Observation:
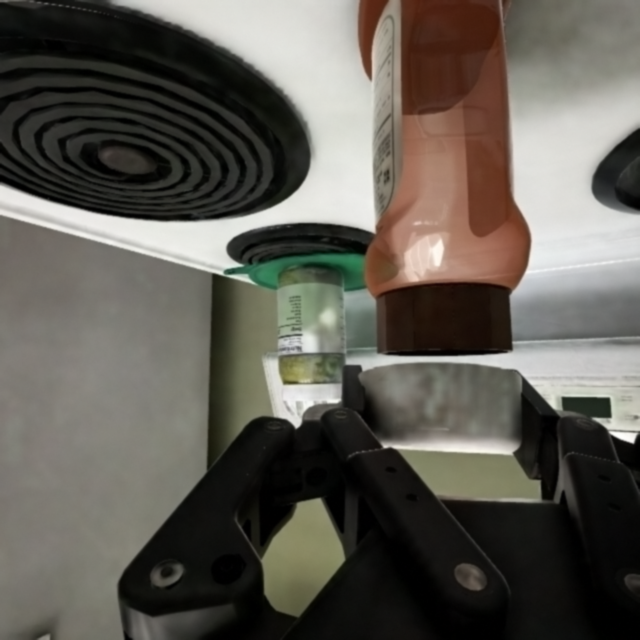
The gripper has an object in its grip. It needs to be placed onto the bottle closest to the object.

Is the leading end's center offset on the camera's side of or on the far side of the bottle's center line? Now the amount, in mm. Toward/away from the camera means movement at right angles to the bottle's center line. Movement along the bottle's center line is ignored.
Can't tell exactly from this view: somewhere between 27 mm to the camera's side and 1 mm to the far side. I'd look again from closer, or from another side.
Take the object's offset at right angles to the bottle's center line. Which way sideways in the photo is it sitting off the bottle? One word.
left
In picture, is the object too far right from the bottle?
No
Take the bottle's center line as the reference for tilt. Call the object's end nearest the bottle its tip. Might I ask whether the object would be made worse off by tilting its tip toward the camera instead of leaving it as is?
No
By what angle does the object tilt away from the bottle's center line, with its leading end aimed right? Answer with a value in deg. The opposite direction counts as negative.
0
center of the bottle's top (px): (443, 353)
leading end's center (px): (435, 377)
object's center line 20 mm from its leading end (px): (437, 437)
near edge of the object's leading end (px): (434, 361)
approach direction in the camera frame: [0.00, -0.99, 0.13]
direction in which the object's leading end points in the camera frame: [0.05, -0.95, 0.30]
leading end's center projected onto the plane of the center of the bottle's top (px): (435, 352)
